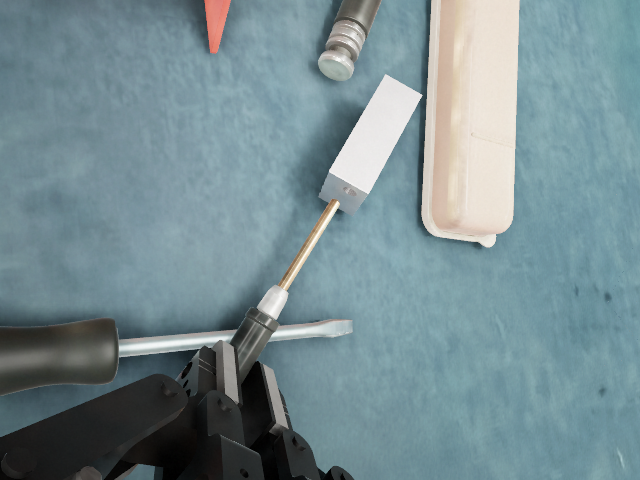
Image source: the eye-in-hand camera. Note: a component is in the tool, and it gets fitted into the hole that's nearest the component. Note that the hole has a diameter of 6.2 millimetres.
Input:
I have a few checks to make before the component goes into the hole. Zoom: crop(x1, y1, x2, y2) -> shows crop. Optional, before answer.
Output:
crop(270, 170, 370, 270)
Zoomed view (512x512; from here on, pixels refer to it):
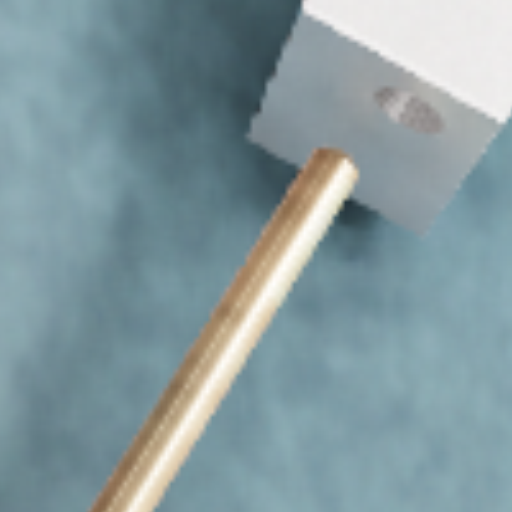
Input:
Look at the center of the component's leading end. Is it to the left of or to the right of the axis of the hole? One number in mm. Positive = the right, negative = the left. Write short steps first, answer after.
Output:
Leading end at (342, 153), hole at (409, 111)
Gap along the axis ≈ 4.1 mm
Pushed straight in, it lands at (364, 113)
Its miss has a component of 37.8 px to the left
Scale that way ≈ 12.16 px/mm
Offset = 37.8 / 12.16 = 3.1 mm
Final answer: -3.1
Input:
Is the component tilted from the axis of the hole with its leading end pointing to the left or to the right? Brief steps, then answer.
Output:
Leading end at (342, 153)
30 mm back along its center line: (154, 457)
If it were straight, that would be at (169, 459)
The difference has a component of 14.6 px to the left
At about 12.6 px/mm, that's 14.6 / 12.6 = 1.2 mm
Its rear end leans asin(1.2 / 30) = 2° that way, so its leading end points to the right
Final answer: right
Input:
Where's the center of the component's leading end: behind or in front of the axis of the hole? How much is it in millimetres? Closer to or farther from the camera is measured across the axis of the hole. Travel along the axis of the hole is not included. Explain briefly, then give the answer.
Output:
Leading end at (342, 153), hole at (409, 111)
Gap along the axis ≈ 4.1 mm
Pushed straight in, it lands at (364, 113)
Its miss has a component of 24.4 px away from the viewer
Scale that way ≈ 4.99 px/mm
Offset = 24.4 / 4.99 = 4.9 mm
Final answer: behind, 4.9 mm
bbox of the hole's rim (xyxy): [375, 87, 444, 134]
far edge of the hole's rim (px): (401, 124)
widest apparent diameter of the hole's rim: 77 px
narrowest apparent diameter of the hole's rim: 32 px
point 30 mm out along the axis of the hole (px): (236, 420)
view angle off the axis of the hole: 66°
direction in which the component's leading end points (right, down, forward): [0.51, -0.83, 0.24]
